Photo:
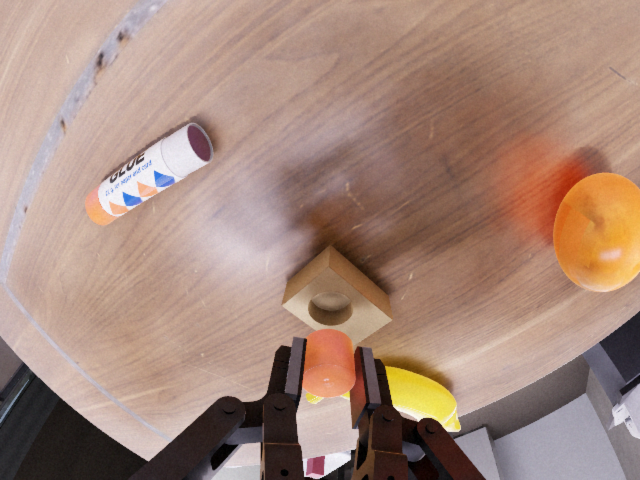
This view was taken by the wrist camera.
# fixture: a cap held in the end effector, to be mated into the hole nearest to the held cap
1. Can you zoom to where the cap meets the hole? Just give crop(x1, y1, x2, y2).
crop(230, 270, 390, 430)
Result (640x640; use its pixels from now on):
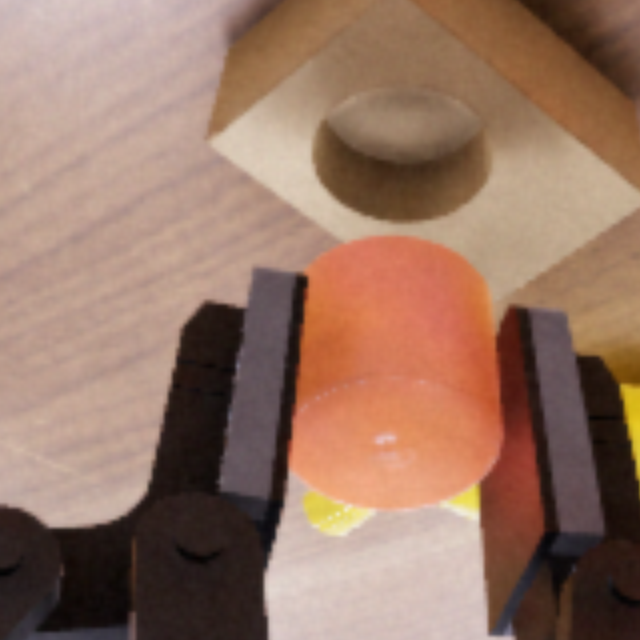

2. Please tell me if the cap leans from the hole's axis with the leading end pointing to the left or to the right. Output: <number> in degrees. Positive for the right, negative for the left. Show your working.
Leading end at (391, 312)
20 mm back along its center line: (390, 419)
If it were straight, that would be at (384, 429)
The difference has a component of 5.5 px to the right
At about 8.22 px/mm, that's 5.5 / 8.22 = 0.7 mm
Its tail end leans asin(0.7 / 20) = 2° that way, so its leading end points to the left
Final answer: -2

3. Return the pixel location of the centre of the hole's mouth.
(402, 157)

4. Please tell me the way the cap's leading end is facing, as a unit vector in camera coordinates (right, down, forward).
[0.02, -0.37, 0.93]

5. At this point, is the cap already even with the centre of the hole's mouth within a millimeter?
no

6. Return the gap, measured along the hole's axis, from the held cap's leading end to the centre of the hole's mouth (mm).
32.3 mm

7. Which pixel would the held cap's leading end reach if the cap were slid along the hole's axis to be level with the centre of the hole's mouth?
(399, 157)

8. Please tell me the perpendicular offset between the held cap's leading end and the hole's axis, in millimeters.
0.5 mm
